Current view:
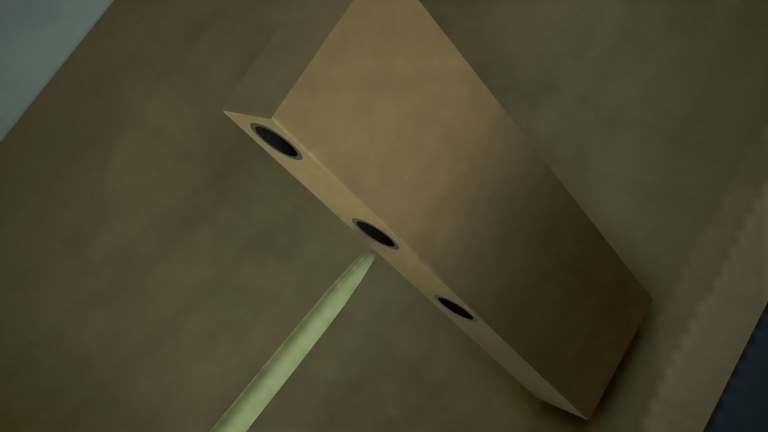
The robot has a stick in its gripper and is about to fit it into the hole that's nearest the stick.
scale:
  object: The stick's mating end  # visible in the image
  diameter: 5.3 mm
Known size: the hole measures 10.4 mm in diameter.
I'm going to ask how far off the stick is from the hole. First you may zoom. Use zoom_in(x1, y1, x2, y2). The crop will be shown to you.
zoom_in(300, 210, 440, 350)
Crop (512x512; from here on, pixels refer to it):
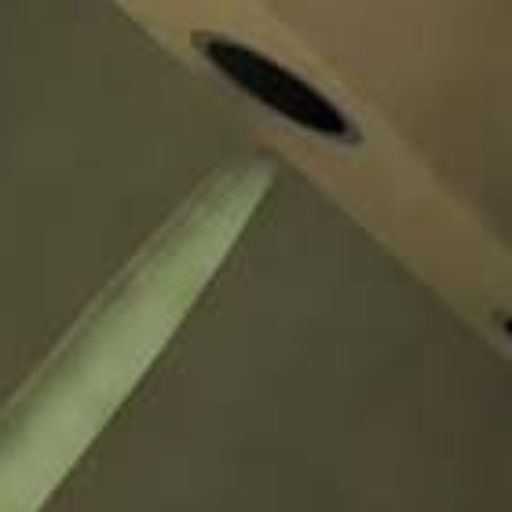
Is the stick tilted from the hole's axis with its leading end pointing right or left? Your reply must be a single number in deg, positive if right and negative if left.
6
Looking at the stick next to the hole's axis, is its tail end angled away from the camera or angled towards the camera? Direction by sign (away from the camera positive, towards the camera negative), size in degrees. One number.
-17
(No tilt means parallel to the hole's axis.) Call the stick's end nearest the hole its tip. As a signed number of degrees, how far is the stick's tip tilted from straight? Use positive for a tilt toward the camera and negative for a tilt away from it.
-17°
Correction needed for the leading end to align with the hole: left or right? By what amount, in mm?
Left, 2 mm
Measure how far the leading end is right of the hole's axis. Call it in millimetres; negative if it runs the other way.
2
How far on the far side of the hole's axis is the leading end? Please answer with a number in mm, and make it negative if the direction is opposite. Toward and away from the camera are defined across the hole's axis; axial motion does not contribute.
2
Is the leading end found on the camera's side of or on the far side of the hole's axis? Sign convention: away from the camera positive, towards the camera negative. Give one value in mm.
2
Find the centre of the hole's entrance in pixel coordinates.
(276, 88)
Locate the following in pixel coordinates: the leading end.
(265, 152)
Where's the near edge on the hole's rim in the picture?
(286, 71)
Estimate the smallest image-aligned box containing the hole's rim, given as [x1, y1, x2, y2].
[206, 41, 346, 134]
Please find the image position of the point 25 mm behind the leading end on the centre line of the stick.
(38, 433)
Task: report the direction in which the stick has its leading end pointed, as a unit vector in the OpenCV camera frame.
[0.55, -0.66, 0.51]
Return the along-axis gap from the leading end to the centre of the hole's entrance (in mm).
4 mm
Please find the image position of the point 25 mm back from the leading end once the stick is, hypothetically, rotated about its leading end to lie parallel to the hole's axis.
(56, 481)
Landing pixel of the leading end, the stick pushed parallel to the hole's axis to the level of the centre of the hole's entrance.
(293, 107)
